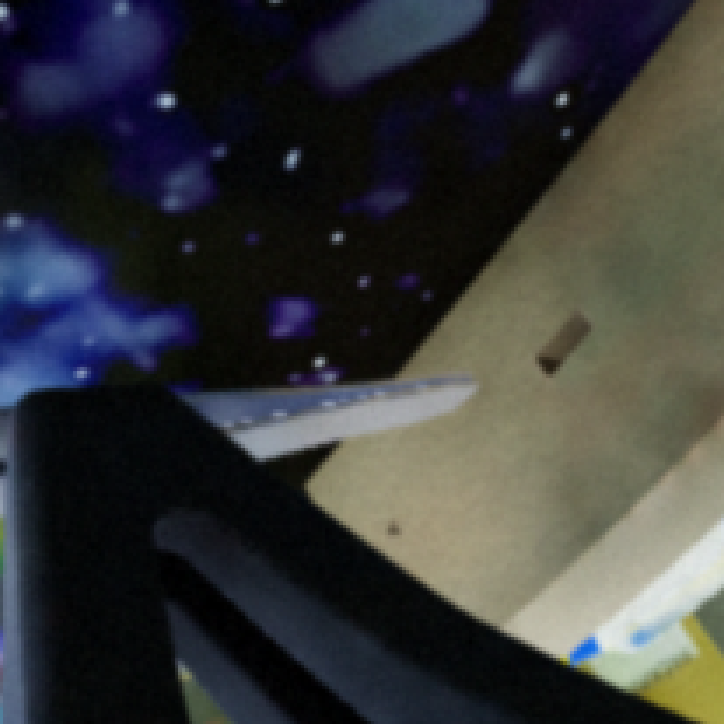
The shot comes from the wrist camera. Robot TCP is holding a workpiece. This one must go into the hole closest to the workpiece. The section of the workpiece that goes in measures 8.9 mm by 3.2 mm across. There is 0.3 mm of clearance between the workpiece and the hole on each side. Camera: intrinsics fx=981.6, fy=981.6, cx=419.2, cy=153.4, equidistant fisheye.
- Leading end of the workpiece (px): [461, 391]
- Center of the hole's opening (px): [563, 343]
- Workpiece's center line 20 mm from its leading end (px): [343, 413]
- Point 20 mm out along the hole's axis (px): [467, 332]
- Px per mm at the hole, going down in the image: 7.4
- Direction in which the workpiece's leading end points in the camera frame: [0.67, 0.06, 0.74]
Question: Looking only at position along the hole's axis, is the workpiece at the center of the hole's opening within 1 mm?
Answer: No
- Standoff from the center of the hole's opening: 16.4 mm
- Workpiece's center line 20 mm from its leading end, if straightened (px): [342, 383]
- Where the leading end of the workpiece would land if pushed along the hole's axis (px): [539, 395]
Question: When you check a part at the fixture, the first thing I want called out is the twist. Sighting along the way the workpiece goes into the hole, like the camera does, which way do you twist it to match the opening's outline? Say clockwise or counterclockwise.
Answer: counterclockwise
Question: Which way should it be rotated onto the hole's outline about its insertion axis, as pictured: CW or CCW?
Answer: CCW
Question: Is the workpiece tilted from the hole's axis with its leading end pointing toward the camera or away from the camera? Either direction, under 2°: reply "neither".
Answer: neither
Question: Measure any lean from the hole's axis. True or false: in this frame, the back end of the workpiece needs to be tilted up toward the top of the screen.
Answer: True
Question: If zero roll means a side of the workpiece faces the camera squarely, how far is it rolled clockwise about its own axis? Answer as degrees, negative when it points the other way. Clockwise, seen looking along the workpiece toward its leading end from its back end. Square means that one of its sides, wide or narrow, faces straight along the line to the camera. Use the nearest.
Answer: -25
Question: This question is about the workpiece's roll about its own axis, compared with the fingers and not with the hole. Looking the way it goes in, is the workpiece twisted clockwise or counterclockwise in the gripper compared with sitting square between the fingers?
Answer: It's twisted clockwise in the gripper.
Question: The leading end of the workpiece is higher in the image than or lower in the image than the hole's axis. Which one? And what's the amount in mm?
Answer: 7.2 mm lower
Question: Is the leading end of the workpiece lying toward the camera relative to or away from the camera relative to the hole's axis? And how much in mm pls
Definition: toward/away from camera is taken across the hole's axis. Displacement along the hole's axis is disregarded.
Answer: 3.1 mm away
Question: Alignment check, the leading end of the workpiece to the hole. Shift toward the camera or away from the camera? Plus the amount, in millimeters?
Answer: 3.1 mm toward
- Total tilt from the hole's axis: 9°
